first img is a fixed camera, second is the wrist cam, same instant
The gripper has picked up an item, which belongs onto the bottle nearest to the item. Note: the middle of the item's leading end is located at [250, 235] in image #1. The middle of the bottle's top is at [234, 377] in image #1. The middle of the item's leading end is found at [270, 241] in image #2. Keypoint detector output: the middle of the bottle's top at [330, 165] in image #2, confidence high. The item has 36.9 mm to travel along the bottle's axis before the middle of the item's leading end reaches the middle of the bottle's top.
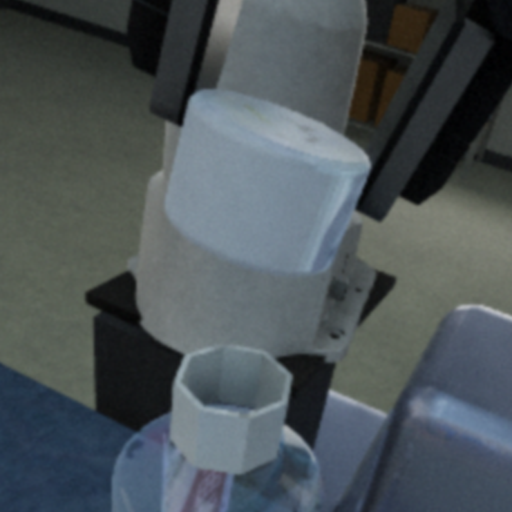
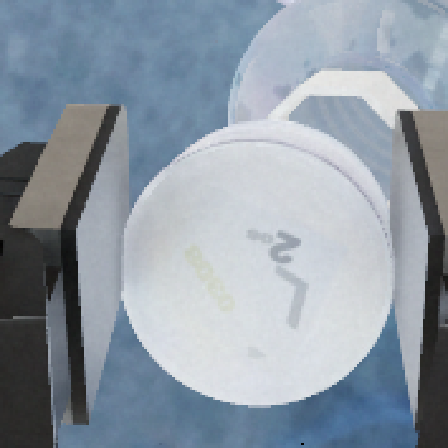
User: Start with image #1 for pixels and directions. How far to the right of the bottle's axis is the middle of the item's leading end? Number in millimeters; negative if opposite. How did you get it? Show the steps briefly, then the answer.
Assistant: Leading end at [250, 235], bottle at [234, 377]
Gap along the axis ≈ 36.9 mm
Pushed straight on, it lands at [229, 384]
Its miss has a component of 4.1 px left
Scale that way ≈ 4.45 px/mm
Offset = 4.1 / 4.45 = 0.9 mm
Final answer: -0.9

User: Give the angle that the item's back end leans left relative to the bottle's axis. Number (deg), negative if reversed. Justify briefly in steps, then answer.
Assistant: Leading end at [250, 235]
20 mm back along its center line: [283, 133]
If it were straight, that would be at [264, 129]
The difference has a component of 18.8 px right
At about 5.83 px/mm, that's 18.8 / 5.83 = 3.2 mm
Its back end leans asin(3.2 / 20) = 9° that way, so its leading end points left
Final answer: -9

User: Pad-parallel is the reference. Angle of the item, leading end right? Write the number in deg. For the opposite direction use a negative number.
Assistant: +5

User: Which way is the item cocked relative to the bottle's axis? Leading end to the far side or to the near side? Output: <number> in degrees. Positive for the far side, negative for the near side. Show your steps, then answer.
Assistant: If it were straight, the item would be seen about 65° from end-on
It's seen about 69° from end-on
Its back end leans 69 - 65 = 4° to the far side, so its leading end points to the near side
Final answer: -4

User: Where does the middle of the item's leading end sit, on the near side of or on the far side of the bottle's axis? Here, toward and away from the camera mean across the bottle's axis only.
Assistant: Near side
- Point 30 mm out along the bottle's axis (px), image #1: [251, 261]
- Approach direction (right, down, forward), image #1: [-0.21, 0.79, 0.57]
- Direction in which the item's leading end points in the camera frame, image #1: [-0.36, 0.79, 0.50]
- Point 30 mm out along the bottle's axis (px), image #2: [287, 209]
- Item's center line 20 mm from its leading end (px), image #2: [255, 274]
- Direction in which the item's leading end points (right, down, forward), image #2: [0.07, -0.06, 1.00]
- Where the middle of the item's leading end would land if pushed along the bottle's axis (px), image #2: [326, 182]
